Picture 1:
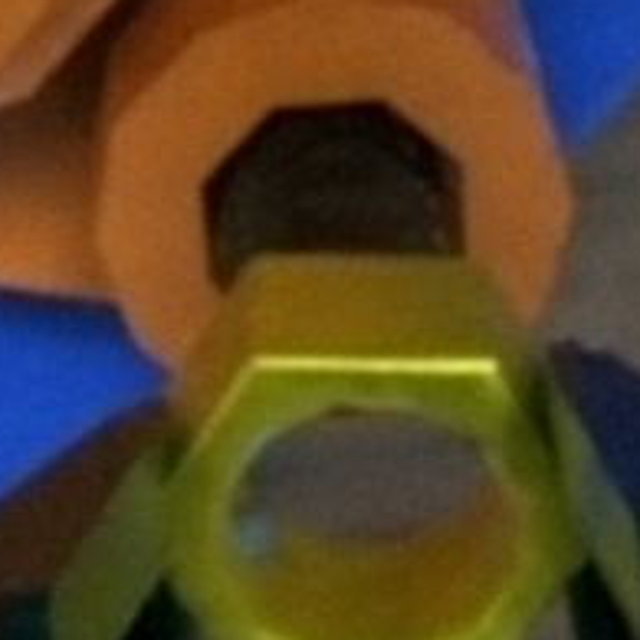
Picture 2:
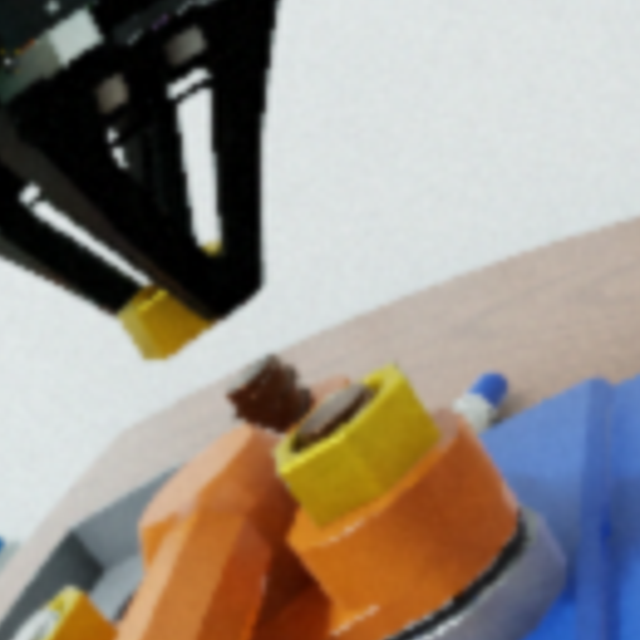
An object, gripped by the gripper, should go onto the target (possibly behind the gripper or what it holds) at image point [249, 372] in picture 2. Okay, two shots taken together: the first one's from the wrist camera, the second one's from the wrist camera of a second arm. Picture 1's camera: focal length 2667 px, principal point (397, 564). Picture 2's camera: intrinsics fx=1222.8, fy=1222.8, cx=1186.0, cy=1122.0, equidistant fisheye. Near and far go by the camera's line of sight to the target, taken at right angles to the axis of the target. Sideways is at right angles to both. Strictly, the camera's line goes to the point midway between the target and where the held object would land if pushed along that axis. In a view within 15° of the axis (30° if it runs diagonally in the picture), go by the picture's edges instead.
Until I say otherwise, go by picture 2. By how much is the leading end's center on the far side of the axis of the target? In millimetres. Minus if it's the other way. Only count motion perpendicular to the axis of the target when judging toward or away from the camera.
-1
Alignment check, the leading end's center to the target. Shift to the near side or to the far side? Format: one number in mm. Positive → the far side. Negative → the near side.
1
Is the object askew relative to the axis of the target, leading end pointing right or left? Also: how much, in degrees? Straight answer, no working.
Left, 1 degree
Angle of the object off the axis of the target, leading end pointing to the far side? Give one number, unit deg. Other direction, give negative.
4
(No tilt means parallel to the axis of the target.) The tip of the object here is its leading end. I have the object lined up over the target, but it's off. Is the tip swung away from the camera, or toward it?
Away from the camera.
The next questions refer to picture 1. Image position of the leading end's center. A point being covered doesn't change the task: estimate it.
(364, 424)
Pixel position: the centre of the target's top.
(343, 334)
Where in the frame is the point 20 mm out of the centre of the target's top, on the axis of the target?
(363, 459)
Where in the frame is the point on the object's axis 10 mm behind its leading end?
(366, 493)
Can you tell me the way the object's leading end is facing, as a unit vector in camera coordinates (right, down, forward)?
[-0.03, -0.56, 0.83]
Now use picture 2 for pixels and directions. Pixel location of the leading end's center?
(201, 322)
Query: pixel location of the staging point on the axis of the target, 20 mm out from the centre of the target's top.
(211, 314)
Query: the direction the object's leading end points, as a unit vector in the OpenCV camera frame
[0.07, 0.41, 0.91]
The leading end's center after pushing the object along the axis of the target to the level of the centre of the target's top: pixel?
(240, 380)
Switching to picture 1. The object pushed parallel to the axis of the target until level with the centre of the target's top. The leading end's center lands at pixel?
(343, 301)
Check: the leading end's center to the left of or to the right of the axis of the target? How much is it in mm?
0 mm
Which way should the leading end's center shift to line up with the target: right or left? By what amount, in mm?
0 mm
